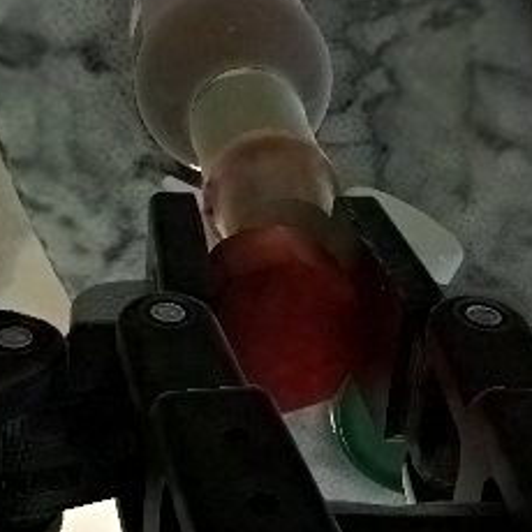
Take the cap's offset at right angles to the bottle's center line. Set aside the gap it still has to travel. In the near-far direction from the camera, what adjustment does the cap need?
Move it farther from the camera.
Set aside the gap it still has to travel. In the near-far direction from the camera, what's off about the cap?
It's too near the camera.
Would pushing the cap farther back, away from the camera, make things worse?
No
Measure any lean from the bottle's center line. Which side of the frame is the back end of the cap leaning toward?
Right
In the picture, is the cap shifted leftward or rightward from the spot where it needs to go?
It's shifted leftward.
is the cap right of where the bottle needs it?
no
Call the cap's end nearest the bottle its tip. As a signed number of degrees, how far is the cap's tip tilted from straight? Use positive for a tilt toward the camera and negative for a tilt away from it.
-5°
